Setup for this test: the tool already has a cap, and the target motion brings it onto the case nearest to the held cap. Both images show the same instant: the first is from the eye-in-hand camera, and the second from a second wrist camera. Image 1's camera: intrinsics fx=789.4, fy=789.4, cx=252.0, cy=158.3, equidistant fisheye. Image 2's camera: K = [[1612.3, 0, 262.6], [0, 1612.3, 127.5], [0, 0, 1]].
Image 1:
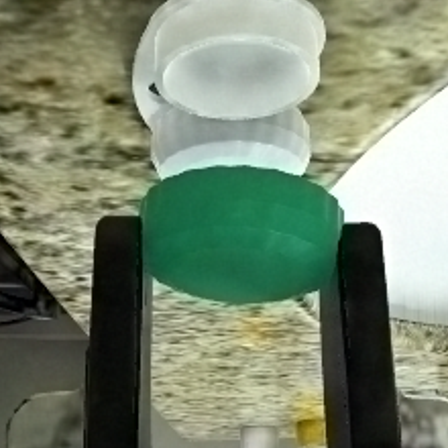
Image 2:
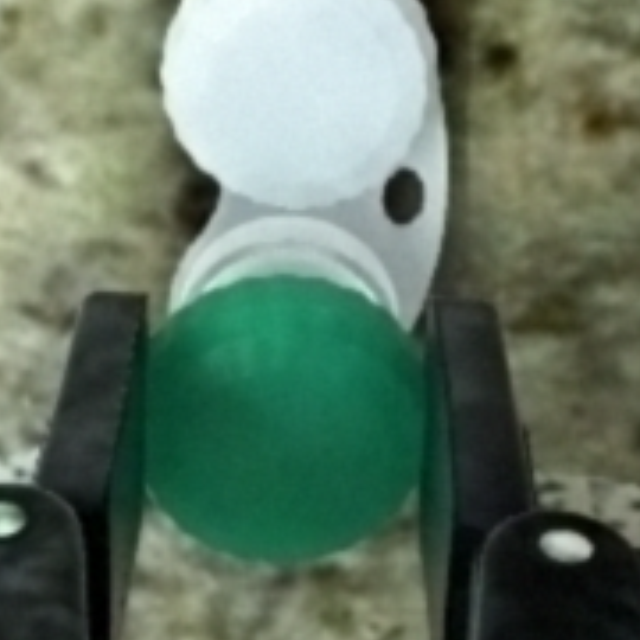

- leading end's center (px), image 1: (241, 216)
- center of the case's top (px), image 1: (237, 81)
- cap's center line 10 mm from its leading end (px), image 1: (238, 276)
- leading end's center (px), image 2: (279, 401)
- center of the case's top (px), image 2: (286, 342)
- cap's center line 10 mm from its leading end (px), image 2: (284, 458)
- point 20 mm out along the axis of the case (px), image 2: (281, 426)
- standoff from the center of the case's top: 21.9 mm
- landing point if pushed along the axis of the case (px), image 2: (285, 311)
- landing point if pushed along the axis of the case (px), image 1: (238, 93)

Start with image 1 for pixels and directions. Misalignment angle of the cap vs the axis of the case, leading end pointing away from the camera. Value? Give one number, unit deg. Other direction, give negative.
6

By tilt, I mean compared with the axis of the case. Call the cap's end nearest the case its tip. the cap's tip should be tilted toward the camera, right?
yes

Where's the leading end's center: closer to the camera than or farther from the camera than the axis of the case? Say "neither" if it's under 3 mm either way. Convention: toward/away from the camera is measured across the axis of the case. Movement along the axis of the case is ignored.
farther

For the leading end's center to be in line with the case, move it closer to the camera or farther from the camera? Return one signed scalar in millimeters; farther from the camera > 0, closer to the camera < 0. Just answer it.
-4.1

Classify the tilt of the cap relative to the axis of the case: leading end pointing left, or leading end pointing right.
right

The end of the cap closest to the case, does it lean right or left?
It leans right.

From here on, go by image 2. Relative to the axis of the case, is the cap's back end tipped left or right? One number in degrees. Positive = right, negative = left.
5

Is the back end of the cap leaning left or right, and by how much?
Right, 5°
